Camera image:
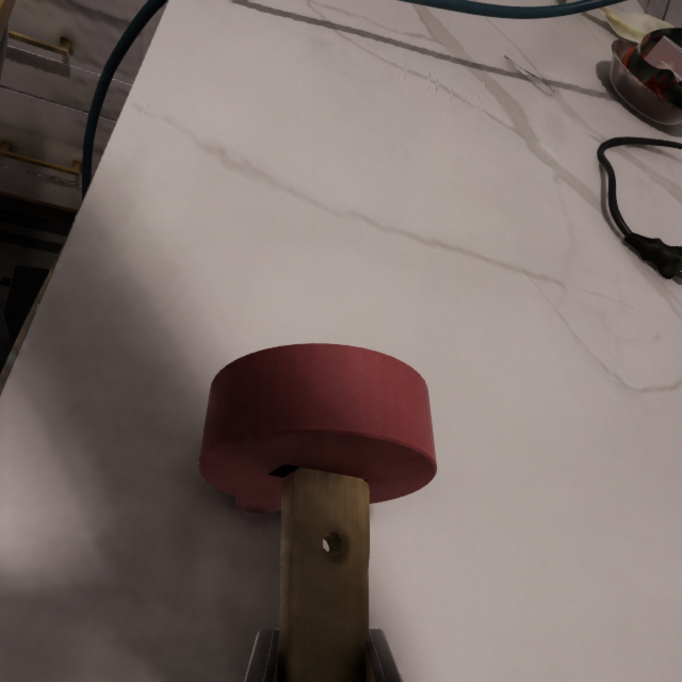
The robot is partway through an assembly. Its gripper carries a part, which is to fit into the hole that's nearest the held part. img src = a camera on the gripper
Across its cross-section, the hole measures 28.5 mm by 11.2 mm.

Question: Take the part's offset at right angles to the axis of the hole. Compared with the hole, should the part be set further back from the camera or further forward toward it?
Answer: Further back
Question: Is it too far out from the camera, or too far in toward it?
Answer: Too far in toward the camera, 2.8 mm.
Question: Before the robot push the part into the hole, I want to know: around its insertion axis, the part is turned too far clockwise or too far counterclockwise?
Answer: Too far counterclockwise
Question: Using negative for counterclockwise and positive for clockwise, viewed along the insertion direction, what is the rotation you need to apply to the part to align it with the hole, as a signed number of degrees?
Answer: +3.8°
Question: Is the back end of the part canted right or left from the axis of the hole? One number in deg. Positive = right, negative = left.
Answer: 0.8
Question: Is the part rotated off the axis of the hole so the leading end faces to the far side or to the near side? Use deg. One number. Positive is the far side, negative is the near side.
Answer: 1.1
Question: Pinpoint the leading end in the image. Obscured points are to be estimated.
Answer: (326, 475)
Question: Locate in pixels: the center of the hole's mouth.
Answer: (318, 477)
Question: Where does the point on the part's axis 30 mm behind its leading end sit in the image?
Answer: (326, 590)
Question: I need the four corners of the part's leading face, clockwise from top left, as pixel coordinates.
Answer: (283, 473), (294, 465), (367, 477), (354, 484)
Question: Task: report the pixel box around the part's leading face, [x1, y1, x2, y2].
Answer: [283, 465, 367, 484]
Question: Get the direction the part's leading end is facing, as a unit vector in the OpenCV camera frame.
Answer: [-0.02, -0.83, 0.56]
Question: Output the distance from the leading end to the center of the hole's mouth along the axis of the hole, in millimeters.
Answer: 0.3 mm
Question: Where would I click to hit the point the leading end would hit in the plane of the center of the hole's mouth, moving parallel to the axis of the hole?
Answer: (326, 474)
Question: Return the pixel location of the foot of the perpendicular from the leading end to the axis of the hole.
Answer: (318, 478)
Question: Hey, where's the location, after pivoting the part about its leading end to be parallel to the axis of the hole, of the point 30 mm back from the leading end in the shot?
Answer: (324, 590)
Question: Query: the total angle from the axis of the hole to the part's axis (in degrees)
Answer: 1.3°
